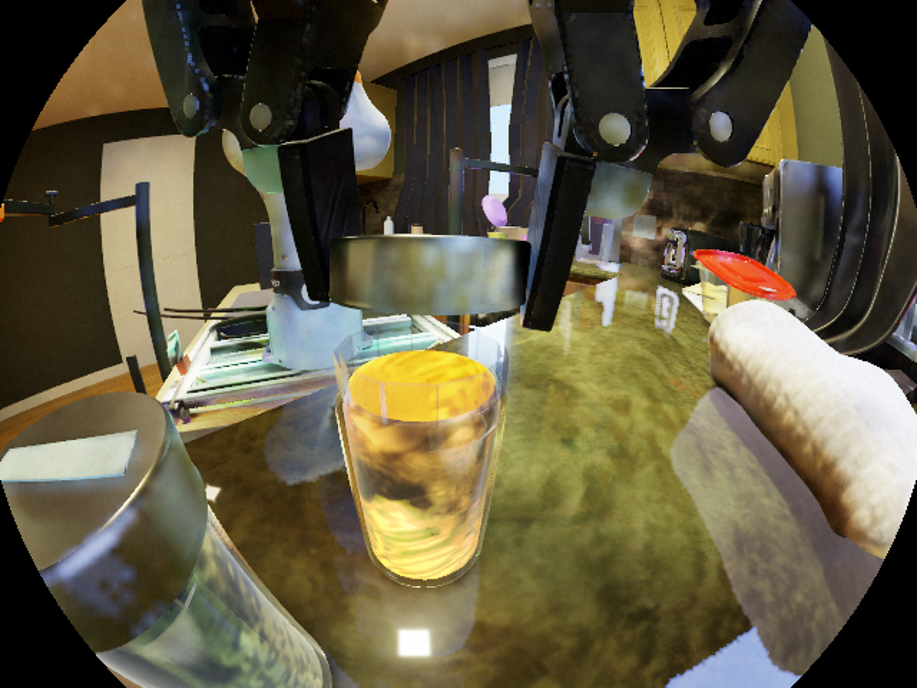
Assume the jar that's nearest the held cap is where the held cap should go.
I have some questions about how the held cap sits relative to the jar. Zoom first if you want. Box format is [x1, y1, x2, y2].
[280, 120, 660, 500]
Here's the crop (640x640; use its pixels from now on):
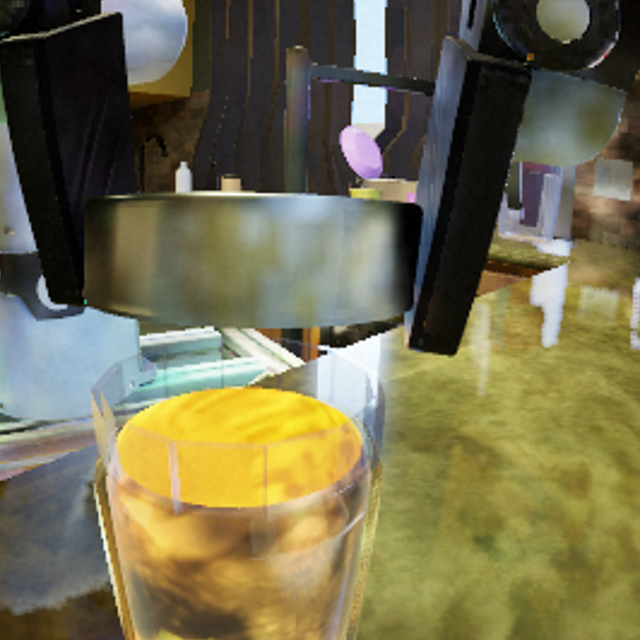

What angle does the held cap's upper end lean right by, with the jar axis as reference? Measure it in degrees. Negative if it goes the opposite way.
1

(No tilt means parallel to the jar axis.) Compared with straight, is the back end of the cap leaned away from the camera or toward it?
Away from the camera

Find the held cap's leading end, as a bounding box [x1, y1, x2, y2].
[82, 269, 415, 329]

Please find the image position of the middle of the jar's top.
(237, 378)

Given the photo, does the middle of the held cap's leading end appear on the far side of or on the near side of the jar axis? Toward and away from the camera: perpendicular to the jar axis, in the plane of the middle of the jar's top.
Far side

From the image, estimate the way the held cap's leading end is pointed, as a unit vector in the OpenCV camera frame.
[-0.04, 0.95, 0.31]

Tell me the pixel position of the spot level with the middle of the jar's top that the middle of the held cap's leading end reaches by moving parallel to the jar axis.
(249, 366)

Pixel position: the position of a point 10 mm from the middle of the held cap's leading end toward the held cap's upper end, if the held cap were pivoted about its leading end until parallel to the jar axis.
(250, 217)

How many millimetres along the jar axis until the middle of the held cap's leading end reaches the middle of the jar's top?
11 mm

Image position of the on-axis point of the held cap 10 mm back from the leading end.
(251, 217)

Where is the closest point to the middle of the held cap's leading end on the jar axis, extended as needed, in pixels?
(237, 297)

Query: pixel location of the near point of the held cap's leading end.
(252, 328)

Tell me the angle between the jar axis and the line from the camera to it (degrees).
69

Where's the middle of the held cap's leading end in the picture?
(249, 290)
